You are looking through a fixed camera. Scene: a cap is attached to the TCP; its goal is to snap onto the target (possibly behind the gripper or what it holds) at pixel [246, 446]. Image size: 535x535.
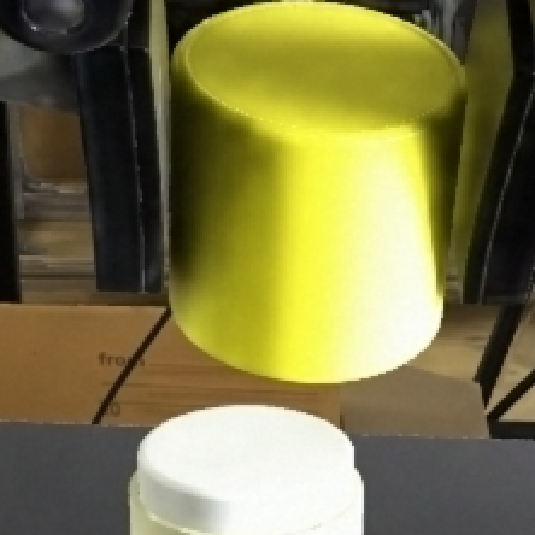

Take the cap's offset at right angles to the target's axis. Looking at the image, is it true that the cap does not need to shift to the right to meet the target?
Yes
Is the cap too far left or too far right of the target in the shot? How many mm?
Right, 6.7 mm
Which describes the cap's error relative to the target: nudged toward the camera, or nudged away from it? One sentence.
It's nudged away from the camera.
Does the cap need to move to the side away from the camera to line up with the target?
No
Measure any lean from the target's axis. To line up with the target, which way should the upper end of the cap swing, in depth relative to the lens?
Away from the lens
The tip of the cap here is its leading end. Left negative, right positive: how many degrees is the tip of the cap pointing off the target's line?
-2°
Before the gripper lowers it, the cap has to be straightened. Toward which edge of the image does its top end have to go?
Left
